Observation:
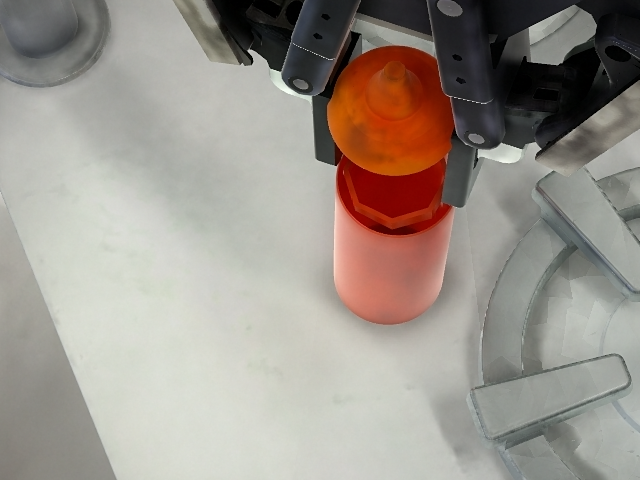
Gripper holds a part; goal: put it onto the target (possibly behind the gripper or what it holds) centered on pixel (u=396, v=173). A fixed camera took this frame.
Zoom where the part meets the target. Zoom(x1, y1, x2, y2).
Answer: zoom(290, 10, 540, 260)
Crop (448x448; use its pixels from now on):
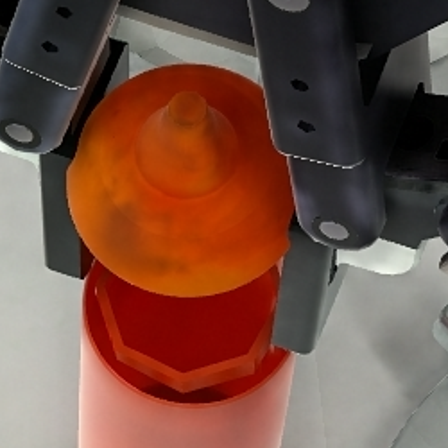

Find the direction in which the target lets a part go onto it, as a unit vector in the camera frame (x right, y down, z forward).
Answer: [0.07, 0.36, 0.93]

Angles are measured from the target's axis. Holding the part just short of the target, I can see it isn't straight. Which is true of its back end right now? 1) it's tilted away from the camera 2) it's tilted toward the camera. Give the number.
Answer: 2

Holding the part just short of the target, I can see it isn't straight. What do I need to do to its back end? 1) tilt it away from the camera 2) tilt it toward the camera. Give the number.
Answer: 1

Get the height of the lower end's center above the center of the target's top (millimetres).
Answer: 32.8 mm

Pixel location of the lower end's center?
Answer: (189, 182)

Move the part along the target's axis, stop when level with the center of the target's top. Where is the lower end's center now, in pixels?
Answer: (195, 273)

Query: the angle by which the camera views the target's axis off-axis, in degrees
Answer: 23°

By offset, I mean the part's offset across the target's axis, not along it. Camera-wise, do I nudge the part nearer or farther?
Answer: nearer

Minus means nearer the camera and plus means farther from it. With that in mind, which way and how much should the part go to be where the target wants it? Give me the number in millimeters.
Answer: -3.0 mm

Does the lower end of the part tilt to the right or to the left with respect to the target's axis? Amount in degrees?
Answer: right, 1°

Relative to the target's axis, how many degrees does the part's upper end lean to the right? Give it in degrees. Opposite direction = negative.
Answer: -1

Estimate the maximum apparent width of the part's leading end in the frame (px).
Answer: 245 px

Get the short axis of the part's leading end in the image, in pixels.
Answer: 227 px

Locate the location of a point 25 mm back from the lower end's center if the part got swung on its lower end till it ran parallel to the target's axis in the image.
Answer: (183, 103)

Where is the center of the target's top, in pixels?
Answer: (191, 292)

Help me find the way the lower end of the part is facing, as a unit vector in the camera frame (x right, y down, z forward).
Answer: [0.09, 0.29, 0.95]
